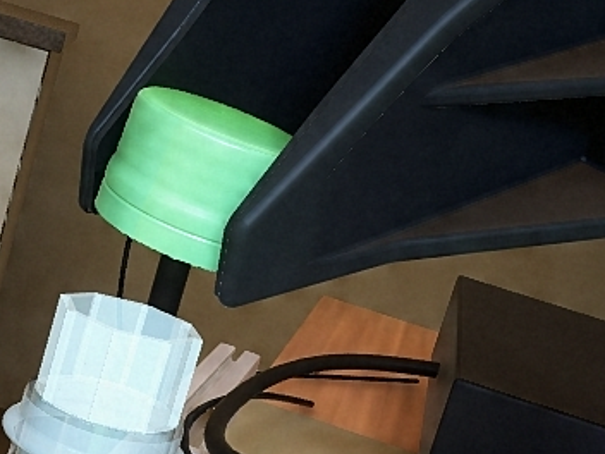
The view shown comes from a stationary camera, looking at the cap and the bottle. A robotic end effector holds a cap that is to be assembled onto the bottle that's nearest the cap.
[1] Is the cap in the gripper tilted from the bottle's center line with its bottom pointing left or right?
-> Left
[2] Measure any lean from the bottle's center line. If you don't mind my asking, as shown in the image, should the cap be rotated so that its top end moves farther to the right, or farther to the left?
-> Its top end should move 5° farther to the left.
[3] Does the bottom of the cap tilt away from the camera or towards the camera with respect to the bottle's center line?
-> Away
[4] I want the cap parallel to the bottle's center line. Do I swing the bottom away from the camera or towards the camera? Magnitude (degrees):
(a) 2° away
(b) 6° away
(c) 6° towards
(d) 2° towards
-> c
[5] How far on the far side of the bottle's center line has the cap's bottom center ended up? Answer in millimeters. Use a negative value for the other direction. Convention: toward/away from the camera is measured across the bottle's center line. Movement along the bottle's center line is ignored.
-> -1.2
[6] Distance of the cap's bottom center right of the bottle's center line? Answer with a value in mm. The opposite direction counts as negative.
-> 3.9
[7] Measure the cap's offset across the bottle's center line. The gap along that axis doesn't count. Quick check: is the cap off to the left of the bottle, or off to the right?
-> It's off to the right.
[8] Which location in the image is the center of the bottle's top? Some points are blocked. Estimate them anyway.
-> (131, 317)
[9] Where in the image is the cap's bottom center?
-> (184, 235)
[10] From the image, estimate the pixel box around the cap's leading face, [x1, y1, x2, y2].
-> [94, 195, 273, 278]
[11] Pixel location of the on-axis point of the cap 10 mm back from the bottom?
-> (211, 166)
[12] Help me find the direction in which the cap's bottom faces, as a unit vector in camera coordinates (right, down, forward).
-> [-0.35, 0.89, 0.28]
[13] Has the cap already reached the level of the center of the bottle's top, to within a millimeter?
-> No
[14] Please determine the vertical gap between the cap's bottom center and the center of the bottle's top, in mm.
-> 13.2
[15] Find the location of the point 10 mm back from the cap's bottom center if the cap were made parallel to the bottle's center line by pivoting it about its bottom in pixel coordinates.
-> (205, 163)
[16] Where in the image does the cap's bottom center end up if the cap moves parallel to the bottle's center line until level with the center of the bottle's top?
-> (157, 326)
